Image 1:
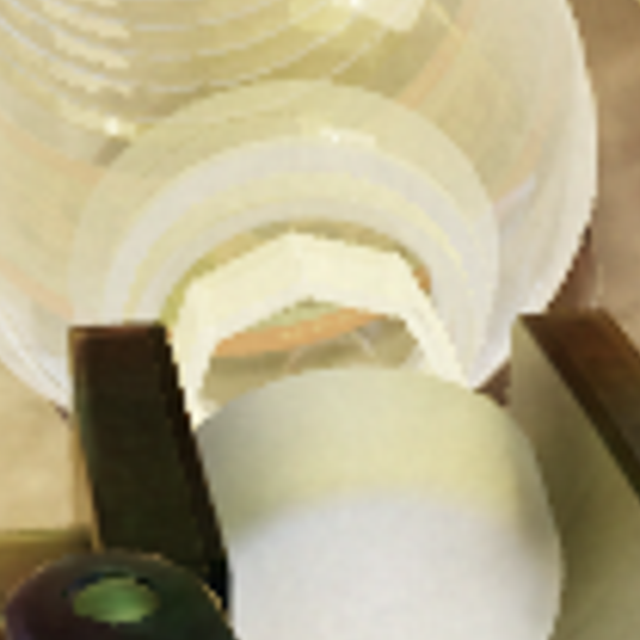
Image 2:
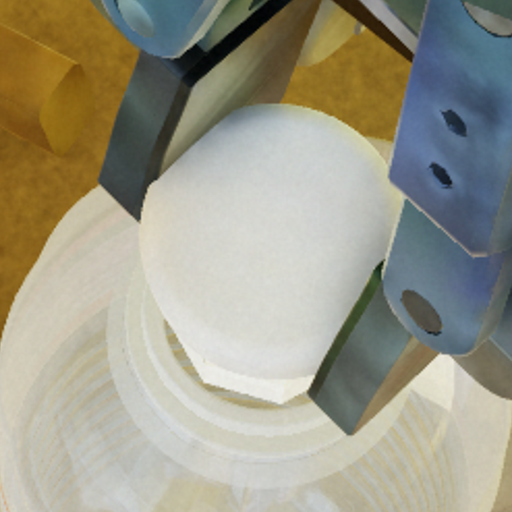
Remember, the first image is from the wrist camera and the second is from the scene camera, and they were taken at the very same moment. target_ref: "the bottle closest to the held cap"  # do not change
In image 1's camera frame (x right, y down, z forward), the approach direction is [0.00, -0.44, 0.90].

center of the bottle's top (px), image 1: (317, 408)
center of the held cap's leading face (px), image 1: (342, 508)
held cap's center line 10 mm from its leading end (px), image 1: (364, 615)
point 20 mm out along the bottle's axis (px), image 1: (357, 570)
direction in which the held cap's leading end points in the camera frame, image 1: [-0.02, -0.60, 0.80]
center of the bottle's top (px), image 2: (271, 285)
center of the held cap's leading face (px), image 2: (278, 248)
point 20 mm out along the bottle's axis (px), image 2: (280, 229)
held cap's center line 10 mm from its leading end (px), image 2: (271, 232)
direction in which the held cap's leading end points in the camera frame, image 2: [0.10, 0.19, 0.98]
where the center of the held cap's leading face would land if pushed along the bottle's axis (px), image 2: (271, 284)
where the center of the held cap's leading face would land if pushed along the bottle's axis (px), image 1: (317, 407)
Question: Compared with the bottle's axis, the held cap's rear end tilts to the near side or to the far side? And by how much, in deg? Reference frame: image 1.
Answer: 10° to the far side
